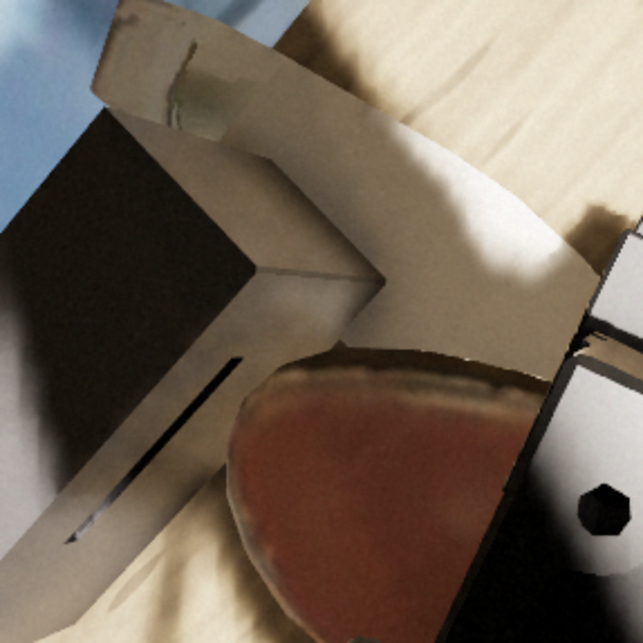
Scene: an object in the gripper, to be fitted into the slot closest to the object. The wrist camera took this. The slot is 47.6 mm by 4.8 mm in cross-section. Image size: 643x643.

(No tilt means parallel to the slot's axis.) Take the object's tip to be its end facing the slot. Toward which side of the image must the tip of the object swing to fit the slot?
Right
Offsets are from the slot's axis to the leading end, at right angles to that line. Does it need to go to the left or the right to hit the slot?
left
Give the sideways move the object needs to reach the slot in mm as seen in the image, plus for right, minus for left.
-14 mm
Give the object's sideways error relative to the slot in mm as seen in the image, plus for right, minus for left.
+14 mm
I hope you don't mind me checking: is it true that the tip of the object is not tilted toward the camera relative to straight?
Yes
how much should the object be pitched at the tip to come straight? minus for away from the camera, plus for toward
+8°
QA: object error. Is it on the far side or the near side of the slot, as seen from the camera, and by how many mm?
Near side, 36 mm
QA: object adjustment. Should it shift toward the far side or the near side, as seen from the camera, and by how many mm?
Far side, 36 mm
